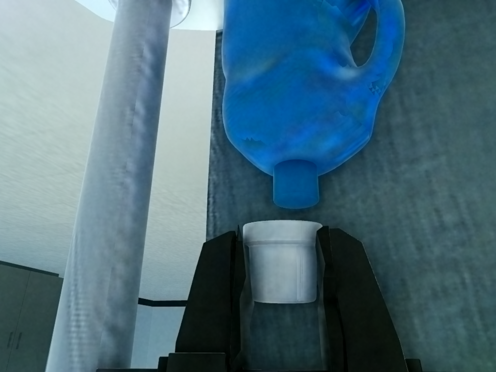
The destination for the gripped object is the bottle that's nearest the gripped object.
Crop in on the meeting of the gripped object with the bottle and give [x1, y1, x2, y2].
[200, 170, 400, 370]
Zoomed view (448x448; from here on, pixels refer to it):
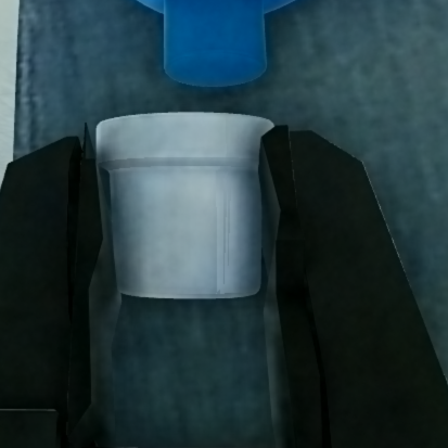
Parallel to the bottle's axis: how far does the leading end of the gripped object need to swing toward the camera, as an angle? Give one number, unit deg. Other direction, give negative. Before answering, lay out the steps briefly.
If it were straight, the gripped object would be seen about 73° from end-on
It's seen about 83° from end-on
Its rear end leans 83 - 73 = 10° away from the camera, so its leading end points toward the camera
Final answer: -10
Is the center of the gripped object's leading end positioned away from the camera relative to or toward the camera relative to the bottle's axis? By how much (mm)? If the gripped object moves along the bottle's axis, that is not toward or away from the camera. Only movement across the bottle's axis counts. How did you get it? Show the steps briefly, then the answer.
Leading end at (184, 123), bottle at (215, 71)
Gap along the axis ≈ 9.4 mm
Pushed straight on, it lands at (183, 63)
Its miss has a component of 8.4 px toward the camera
Scale that way ≈ 2.34 px/mm
Offset = 8.4 / 2.34 = 3.6 mm
Final answer: 3.6 mm toward
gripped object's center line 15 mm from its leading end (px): (186, 229)
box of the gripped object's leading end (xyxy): [96, 111, 274, 133]
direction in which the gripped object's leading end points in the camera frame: [0.00, -0.97, 0.23]
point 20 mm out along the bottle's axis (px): (219, 202)
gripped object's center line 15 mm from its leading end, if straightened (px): (186, 228)
